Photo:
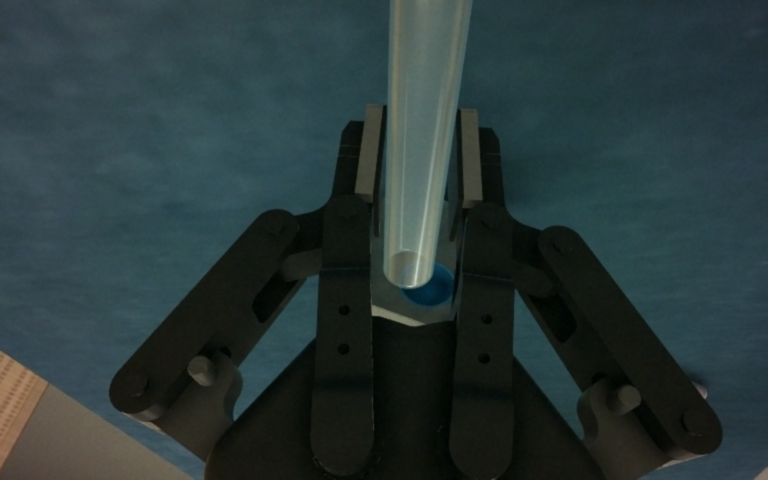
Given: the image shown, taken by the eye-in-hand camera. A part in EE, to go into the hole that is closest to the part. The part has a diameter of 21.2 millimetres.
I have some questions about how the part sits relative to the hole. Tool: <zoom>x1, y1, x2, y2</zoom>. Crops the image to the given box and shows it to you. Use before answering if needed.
<zoom>270, 130, 510, 370</zoom>
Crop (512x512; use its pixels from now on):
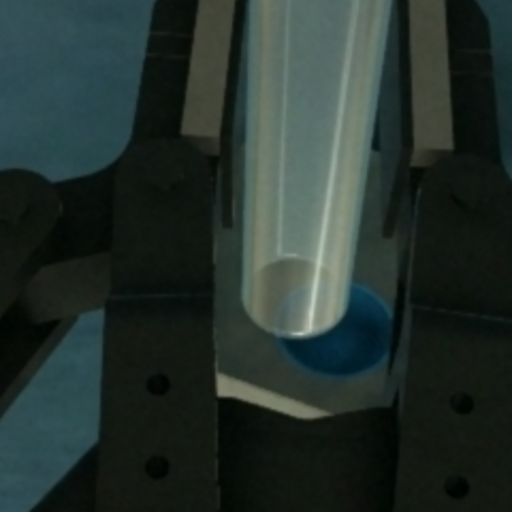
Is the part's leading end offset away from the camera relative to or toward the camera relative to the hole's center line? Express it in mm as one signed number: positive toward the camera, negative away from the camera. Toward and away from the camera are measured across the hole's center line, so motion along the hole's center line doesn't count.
9
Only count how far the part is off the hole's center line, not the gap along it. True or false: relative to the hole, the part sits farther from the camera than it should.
False
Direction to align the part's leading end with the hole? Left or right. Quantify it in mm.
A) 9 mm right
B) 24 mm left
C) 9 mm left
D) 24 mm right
A
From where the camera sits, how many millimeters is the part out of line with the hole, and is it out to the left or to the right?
9 mm, to the left
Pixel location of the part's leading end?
[295, 296]
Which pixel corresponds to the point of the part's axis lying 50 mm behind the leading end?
[311, 105]
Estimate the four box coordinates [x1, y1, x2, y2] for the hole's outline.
[278, 283, 392, 374]
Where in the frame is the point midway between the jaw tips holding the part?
[318, 26]
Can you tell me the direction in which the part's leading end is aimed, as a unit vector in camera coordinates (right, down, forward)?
[-0.02, 0.66, 0.75]
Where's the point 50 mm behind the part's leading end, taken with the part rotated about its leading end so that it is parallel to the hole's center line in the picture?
[311, 106]
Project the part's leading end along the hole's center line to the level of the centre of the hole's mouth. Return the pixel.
[289, 357]
